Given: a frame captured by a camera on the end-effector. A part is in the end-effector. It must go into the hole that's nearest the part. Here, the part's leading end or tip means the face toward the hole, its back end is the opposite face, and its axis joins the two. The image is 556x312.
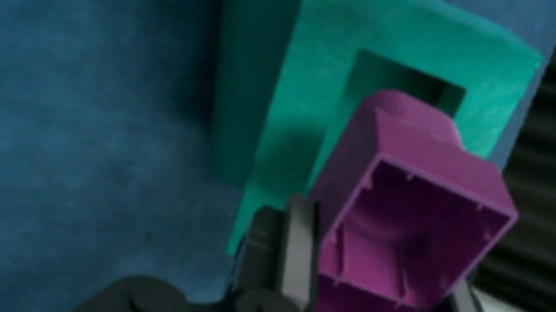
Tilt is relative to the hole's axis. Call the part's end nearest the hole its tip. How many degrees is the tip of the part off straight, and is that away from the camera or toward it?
7.4°, toward the camera
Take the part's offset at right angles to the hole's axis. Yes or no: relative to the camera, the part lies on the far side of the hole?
No
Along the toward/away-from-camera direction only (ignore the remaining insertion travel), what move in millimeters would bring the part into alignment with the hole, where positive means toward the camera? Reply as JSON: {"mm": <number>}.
{"mm": -1.9}
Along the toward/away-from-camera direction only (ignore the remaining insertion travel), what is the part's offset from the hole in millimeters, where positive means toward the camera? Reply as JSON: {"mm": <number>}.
{"mm": 1.9}
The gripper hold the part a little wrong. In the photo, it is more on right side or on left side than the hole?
Left side
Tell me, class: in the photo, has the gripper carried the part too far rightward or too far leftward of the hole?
It has carried it too far leftward.
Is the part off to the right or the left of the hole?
It's off to the left.
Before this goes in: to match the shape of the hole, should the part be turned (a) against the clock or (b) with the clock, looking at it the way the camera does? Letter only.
a
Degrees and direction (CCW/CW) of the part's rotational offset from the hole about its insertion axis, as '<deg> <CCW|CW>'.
6.4 CW
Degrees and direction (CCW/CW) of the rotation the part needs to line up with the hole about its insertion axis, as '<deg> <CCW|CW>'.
6.4 CCW
